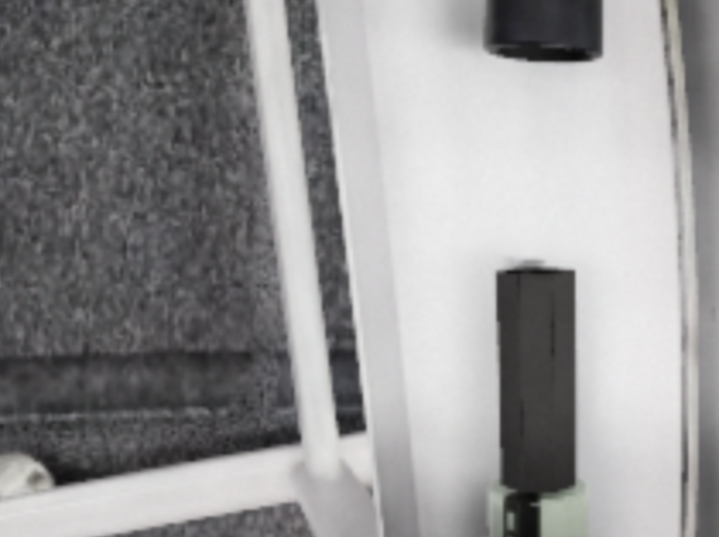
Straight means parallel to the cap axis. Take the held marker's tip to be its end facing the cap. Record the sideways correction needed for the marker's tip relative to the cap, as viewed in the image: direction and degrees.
Right, 4.8°
